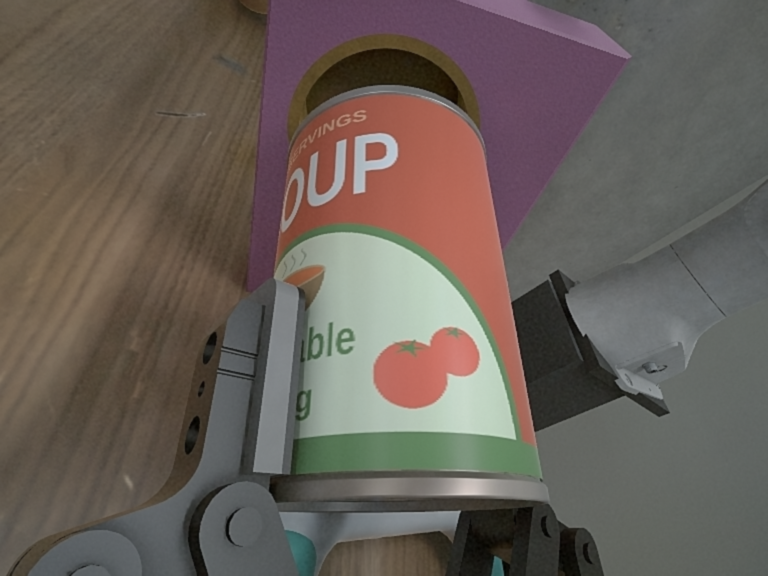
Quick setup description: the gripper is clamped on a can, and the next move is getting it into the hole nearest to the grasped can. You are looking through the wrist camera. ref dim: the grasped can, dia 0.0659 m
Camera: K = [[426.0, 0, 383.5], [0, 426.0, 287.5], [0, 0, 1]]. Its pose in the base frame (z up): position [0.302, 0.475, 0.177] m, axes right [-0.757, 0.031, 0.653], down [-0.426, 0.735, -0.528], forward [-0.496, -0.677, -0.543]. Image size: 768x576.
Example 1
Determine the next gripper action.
Tilt the can's tail end 13.1 deg toward the camera, pivoting on its leading end. Shift the can 4.9 mm away from the camera. Then push it straight in.

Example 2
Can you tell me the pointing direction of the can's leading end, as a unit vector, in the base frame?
[0.14, -0.97, 0.18]

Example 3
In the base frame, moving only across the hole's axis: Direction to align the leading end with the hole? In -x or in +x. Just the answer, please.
-x

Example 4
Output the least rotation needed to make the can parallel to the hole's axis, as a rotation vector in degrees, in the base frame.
[11, 0, -8]

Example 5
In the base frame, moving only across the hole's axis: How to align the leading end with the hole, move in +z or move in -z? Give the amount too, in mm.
-z, 3.6 mm
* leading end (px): [386, 172]
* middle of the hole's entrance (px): [384, 140]
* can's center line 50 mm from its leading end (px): [389, 302]
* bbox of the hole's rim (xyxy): [299, 48, 468, 208]
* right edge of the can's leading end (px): [484, 167]
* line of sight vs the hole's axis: 28.2 deg
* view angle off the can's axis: 45.3 deg
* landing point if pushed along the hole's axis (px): [383, 128]
